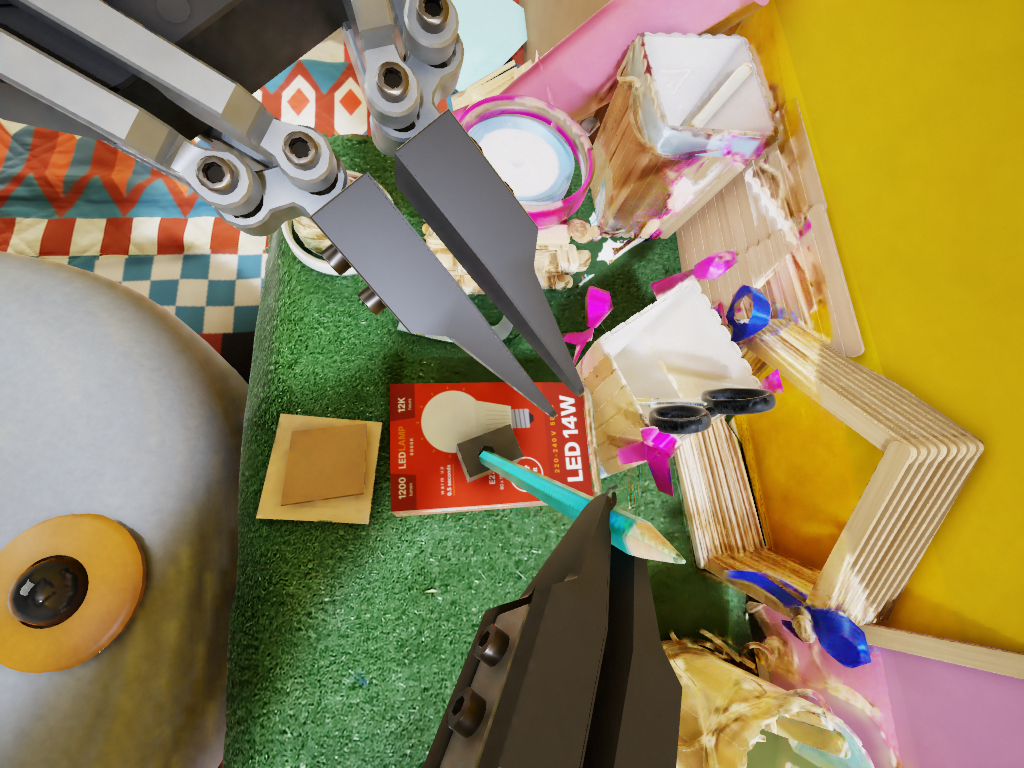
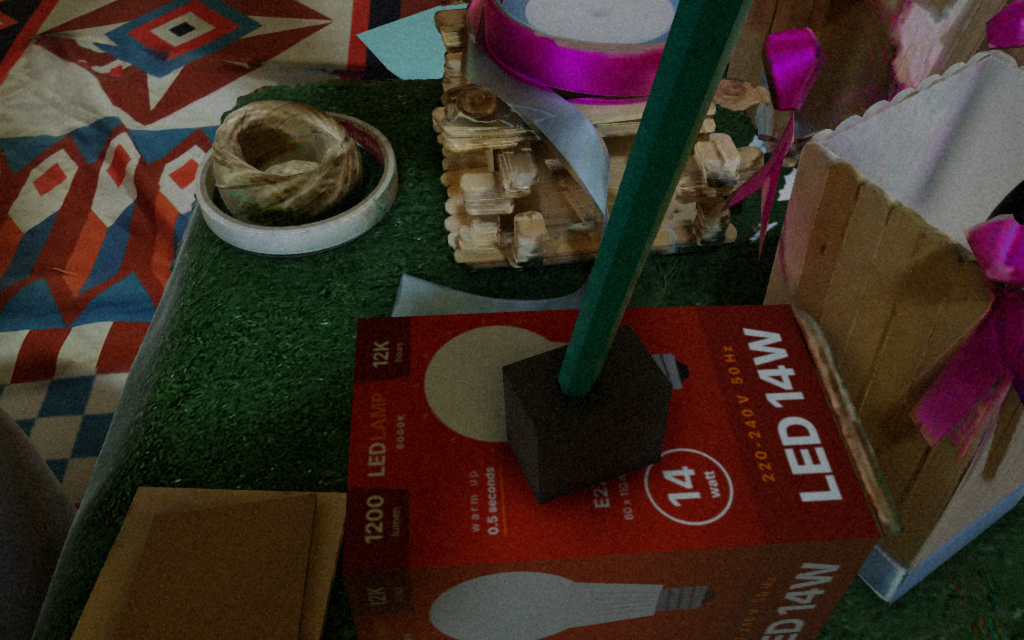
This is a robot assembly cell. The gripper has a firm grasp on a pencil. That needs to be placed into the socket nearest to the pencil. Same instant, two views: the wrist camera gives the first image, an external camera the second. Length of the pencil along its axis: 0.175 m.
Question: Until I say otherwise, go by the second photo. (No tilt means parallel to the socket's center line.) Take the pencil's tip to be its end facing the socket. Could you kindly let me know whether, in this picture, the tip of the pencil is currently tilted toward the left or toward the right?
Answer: The tip is tilted toward the left.
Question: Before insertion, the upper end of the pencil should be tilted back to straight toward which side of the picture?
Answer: Left
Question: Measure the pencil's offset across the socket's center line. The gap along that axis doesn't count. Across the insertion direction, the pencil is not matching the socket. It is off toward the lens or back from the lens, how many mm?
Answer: Toward the lens, 2.3 mm.
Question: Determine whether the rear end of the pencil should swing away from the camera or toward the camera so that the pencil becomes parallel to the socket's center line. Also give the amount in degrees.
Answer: Away, 13°
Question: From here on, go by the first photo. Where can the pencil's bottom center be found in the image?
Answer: [485, 457]
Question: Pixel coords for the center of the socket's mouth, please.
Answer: [486, 453]
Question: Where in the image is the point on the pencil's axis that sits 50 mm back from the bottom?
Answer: [508, 469]
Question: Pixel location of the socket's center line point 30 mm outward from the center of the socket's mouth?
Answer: [491, 444]
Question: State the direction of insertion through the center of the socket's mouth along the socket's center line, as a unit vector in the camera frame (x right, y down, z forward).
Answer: [-0.12, 0.28, 0.95]
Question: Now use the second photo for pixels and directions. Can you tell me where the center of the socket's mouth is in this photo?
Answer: [578, 382]
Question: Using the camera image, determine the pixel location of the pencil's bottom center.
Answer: [575, 383]
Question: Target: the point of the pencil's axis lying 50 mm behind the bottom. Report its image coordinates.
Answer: [626, 245]
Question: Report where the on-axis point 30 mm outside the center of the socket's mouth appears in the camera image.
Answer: [581, 280]
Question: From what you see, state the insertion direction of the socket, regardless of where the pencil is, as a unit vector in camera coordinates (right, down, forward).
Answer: [0.03, 0.68, 0.73]
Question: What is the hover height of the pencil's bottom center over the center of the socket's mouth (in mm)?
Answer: 2.6 mm
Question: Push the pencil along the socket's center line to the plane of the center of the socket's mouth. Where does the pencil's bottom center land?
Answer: [575, 390]
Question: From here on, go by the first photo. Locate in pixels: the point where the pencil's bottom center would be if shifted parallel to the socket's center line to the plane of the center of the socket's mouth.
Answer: [485, 458]
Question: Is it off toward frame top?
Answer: No
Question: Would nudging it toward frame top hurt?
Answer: No
